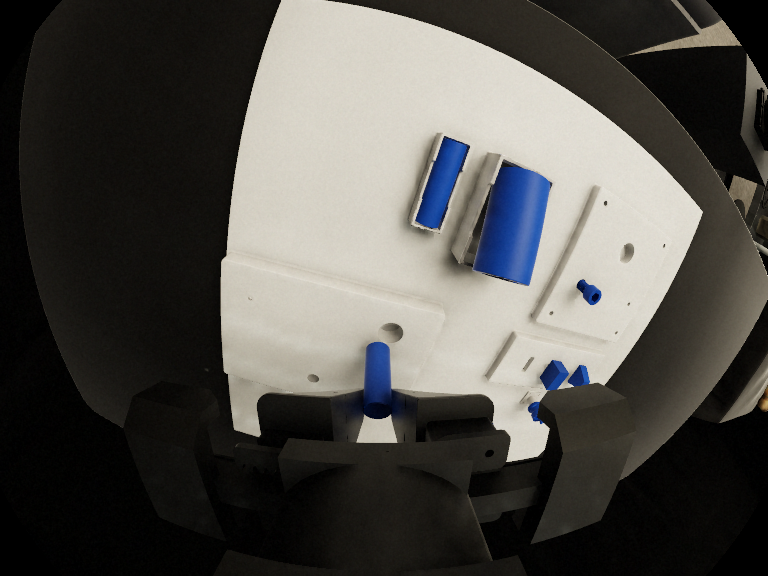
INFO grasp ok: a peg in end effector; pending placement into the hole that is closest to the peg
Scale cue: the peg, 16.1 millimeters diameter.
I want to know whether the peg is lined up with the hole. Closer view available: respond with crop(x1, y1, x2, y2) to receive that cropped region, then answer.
crop(320, 310, 440, 430)
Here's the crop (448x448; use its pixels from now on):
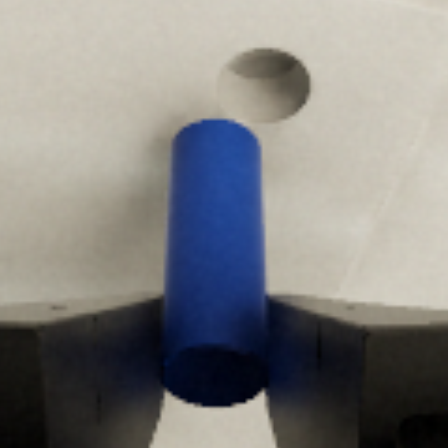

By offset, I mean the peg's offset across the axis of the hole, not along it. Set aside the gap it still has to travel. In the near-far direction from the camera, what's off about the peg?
It's too far from the camera.

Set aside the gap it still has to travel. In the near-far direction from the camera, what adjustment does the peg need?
Move it nearer the camera.

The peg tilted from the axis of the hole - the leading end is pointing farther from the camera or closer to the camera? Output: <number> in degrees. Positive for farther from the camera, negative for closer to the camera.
-3

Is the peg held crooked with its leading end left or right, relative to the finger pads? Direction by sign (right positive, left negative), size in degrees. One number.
-1

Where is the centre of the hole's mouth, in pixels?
[263, 87]

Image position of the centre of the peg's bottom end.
[215, 150]

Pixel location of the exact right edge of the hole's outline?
[310, 86]

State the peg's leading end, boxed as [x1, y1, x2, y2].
[169, 116, 261, 182]

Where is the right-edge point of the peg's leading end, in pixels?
[261, 149]

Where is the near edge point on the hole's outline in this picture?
[262, 48]

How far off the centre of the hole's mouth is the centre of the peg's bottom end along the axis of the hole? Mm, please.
8.5 mm

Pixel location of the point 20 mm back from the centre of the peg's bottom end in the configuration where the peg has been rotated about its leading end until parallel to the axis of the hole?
[215, 229]

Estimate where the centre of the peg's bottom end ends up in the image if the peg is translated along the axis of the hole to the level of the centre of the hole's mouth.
[215, 120]

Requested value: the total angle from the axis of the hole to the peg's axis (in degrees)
3
